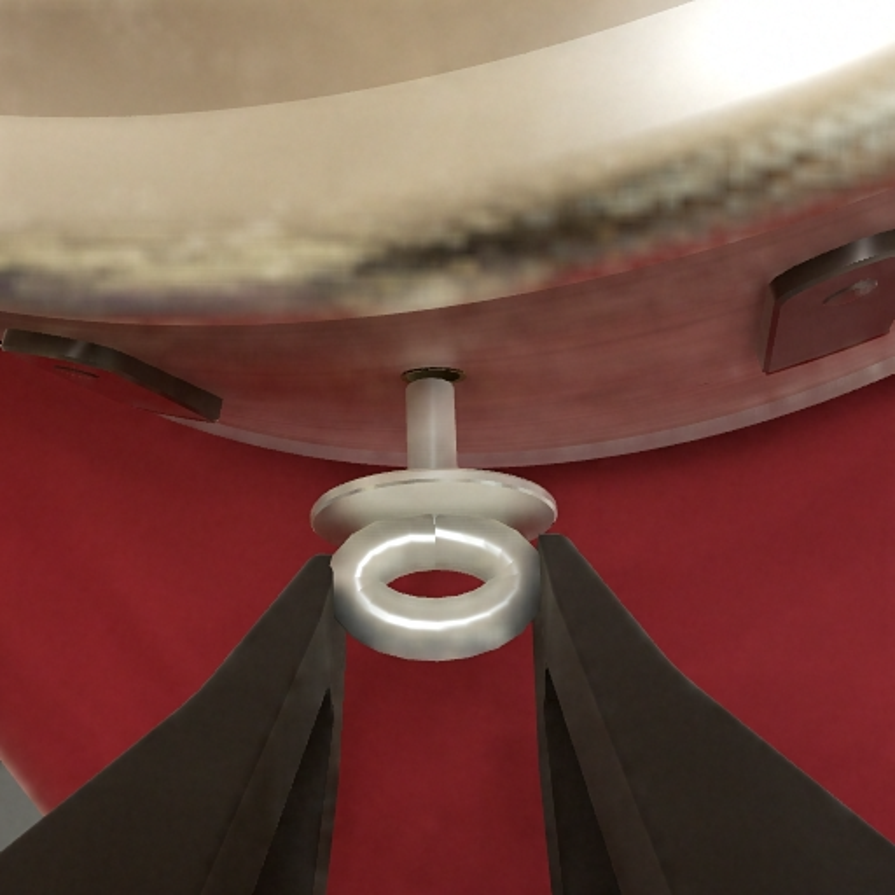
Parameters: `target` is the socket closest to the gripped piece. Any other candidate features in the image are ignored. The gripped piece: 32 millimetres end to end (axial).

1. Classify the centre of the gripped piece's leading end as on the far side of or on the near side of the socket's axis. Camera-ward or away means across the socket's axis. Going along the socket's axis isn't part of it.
Near side

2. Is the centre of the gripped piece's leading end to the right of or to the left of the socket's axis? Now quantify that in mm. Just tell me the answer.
0.5 mm left

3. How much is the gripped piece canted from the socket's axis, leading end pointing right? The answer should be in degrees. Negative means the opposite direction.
-1

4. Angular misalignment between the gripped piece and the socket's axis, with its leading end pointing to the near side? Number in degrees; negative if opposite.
-13

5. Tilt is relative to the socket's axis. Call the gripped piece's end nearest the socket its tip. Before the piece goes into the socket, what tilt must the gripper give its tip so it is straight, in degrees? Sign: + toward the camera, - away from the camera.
+13°
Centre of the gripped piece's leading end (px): (429, 388)
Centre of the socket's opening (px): (433, 378)
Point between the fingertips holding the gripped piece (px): (438, 585)
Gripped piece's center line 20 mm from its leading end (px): (435, 553)
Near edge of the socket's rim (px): (433, 371)
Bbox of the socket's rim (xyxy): [407, 371, 459, 384]
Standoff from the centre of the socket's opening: 2.2 mm
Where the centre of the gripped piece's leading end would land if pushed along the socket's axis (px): (429, 370)
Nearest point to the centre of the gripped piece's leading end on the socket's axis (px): (434, 395)
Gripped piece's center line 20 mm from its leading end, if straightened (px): (433, 560)
